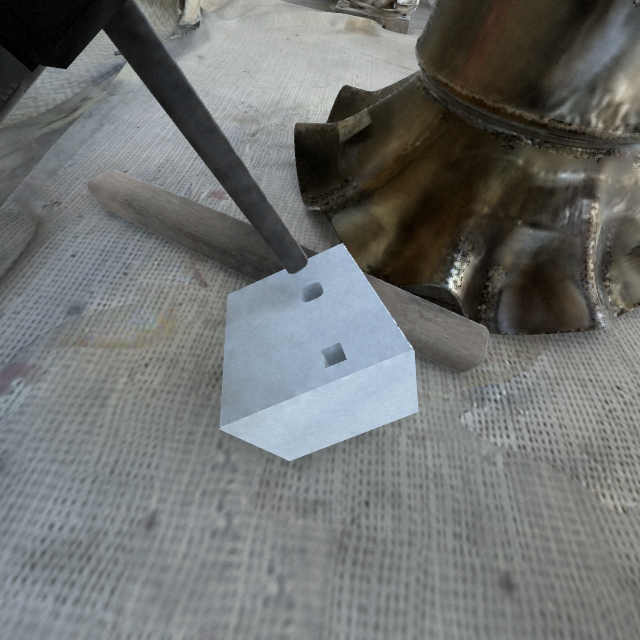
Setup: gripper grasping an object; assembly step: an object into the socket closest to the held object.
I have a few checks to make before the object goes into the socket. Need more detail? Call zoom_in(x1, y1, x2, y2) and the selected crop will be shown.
zoom_in(210, 180, 370, 340)
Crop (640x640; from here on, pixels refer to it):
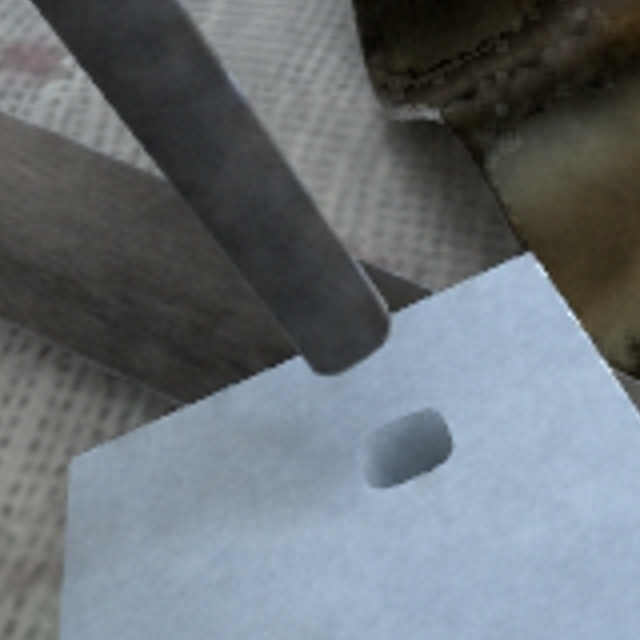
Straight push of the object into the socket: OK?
Not yet. Tilt the object's tail end 9° right and 12° toward the camera, pivoting on its leading end. Move the object 2.0 mm away from the camera. Then guide it straight in.
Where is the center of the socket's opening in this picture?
(404, 448)
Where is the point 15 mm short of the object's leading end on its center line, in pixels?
(232, 174)
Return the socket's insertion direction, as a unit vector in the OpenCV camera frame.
[0.32, 0.62, 0.72]
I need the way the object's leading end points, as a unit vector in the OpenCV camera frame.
[0.51, 0.66, 0.55]
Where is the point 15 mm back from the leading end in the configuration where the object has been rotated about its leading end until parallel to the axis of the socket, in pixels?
(268, 168)
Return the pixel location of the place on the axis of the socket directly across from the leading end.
(348, 336)
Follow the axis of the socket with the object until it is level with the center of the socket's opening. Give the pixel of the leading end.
(412, 460)
